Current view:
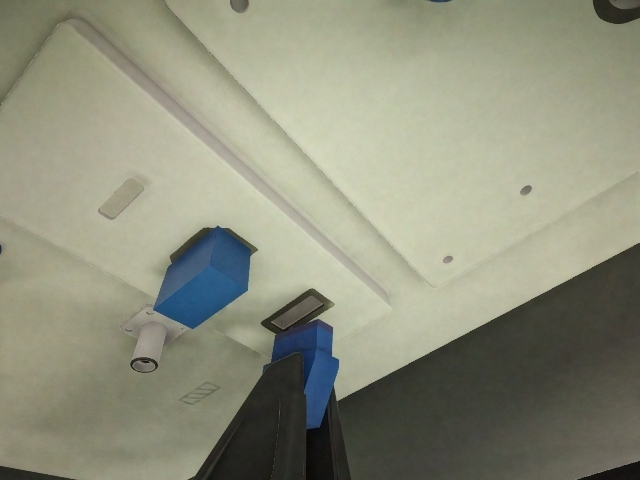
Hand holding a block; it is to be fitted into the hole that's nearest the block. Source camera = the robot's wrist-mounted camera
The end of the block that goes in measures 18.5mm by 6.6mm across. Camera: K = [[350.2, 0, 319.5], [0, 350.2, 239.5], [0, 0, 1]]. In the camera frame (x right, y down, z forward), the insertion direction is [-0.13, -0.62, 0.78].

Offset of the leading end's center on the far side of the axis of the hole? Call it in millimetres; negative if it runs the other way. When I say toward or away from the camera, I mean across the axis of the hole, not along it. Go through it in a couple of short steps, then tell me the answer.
Leading end at (303, 331), hole at (296, 314)
Gap along the axis ≈ 13.3 mm
Pushed straight in, it lands at (299, 298)
Its miss has a component of 15.4 px to the near side
Scale that way ≈ 1.97 px/mm
Offset = 15.4 / 1.97 = 7.8 mm
Final answer: -7.8

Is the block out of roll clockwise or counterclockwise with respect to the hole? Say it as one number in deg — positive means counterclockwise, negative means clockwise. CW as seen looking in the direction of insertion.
4

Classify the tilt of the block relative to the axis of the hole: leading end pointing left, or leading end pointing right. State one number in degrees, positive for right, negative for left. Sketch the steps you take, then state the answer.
Leading end at (303, 331)
10 mm back along its center line: (300, 364)
If it were straight, that would be at (306, 360)
The difference has a component of 6.8 px left
At about 3.57 px/mm, that's 6.8 / 3.57 = 1.9 mm
Its back end leans asin(1.9 / 10) = 11° that way, so its leading end points right
Final answer: 11

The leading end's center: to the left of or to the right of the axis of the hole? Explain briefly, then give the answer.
Leading end at (303, 331), hole at (296, 314)
Gap along the axis ≈ 13.3 mm
Pushed straight in, it lands at (299, 298)
Its miss has a component of 4.3 px right
Scale that way ≈ 2.97 px/mm
Offset = 4.3 / 2.97 = 1.4 mm
Final answer: right

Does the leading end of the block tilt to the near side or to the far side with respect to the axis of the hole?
near side

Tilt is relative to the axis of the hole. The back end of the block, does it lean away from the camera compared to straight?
Yes
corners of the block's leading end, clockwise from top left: (274, 335), (318, 318), (333, 327), (290, 342)
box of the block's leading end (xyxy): [274, 318, 333, 342]
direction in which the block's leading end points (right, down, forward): [0.06, -0.77, 0.64]
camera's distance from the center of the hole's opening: 12.4 cm
